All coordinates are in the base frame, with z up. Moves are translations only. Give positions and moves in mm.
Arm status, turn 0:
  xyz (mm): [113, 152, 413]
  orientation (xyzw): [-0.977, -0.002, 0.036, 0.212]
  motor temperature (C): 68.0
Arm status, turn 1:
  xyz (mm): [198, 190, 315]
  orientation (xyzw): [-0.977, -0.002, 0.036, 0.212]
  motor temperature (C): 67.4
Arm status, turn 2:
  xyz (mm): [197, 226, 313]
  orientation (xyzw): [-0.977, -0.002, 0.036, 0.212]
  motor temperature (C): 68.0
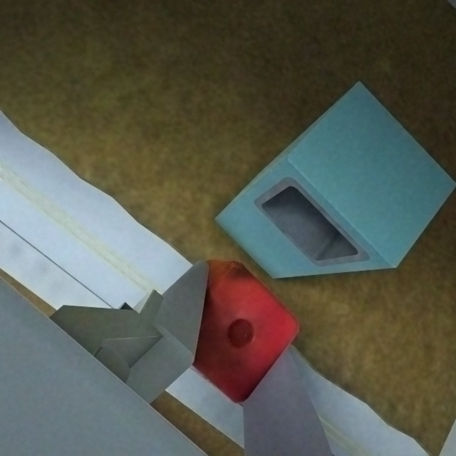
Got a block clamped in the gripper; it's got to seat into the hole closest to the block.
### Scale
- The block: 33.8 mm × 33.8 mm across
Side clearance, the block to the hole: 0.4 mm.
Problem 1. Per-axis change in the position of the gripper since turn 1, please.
[-1, 36, -2]

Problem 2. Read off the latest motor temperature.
68.0 C
